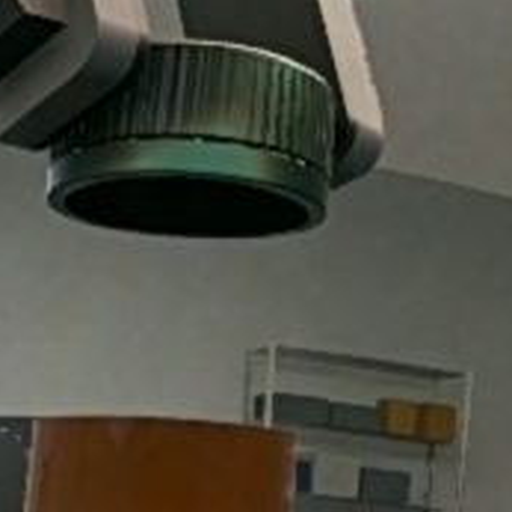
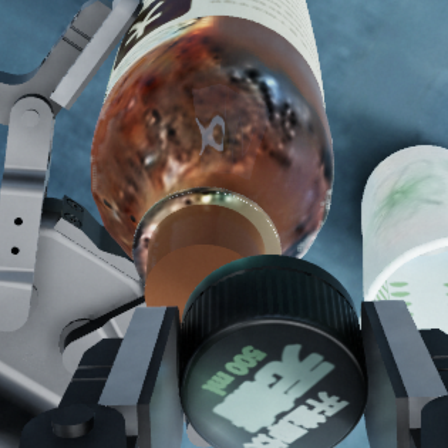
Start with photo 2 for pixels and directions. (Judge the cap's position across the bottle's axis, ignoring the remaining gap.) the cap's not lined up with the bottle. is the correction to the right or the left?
to the left

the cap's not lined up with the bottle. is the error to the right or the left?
to the right

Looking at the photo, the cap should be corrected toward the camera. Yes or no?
No

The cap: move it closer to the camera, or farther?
Farther
